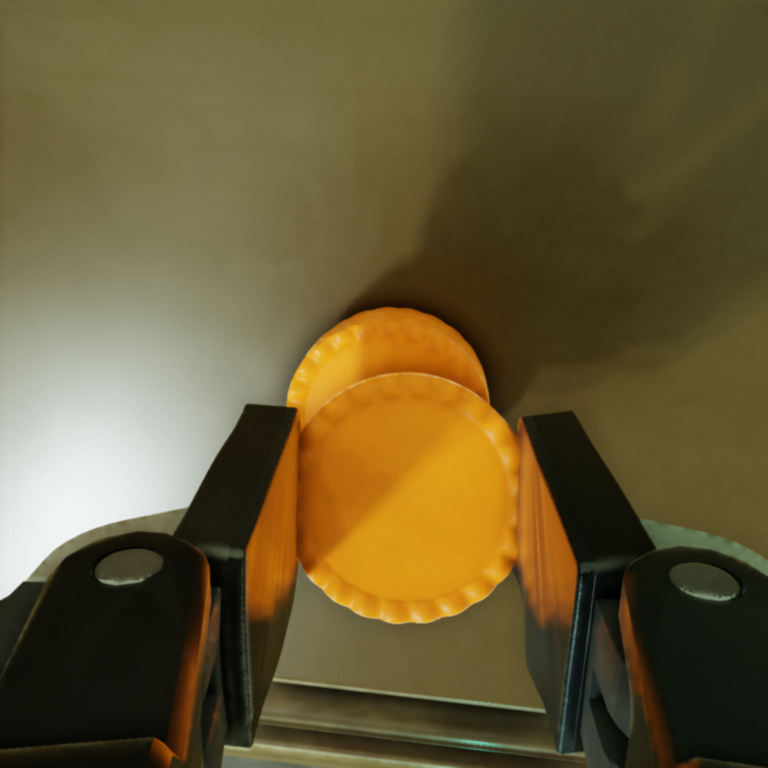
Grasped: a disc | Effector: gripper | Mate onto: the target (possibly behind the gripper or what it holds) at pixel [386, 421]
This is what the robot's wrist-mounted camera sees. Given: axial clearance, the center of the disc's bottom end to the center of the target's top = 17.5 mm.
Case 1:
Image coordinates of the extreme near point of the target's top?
(404, 321)
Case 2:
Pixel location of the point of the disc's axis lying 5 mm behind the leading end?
(406, 498)
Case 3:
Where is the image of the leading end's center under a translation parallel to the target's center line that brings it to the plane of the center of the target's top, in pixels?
(413, 441)
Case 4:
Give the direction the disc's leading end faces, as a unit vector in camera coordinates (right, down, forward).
[0.02, -0.07, 1.00]
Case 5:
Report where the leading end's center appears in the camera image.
(406, 490)
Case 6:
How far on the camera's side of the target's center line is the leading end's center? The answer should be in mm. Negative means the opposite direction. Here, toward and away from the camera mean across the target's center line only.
-2
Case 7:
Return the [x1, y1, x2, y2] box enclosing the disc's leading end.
[288, 372, 524, 606]
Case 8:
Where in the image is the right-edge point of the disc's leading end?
(523, 511)
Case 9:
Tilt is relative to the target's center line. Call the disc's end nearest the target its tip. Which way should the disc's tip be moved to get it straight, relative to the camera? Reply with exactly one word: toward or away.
toward
